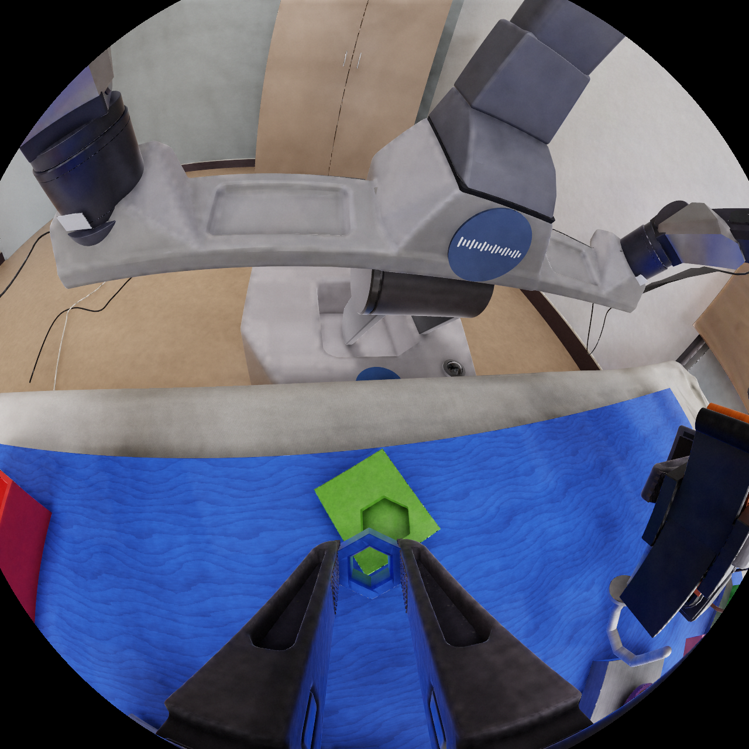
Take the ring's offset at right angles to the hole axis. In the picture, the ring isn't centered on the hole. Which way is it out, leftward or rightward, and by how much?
Leftward, 3 mm

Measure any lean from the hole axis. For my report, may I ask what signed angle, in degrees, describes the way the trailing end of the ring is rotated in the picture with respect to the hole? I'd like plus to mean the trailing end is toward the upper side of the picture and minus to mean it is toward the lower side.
-14°

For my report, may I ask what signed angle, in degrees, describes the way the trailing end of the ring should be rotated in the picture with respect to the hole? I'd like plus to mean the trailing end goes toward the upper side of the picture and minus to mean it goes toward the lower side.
+14°

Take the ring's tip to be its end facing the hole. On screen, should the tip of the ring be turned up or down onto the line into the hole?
down

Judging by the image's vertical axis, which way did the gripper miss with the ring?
Down

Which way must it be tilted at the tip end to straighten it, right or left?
right

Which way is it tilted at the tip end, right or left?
left

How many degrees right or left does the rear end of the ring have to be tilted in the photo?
6° left.
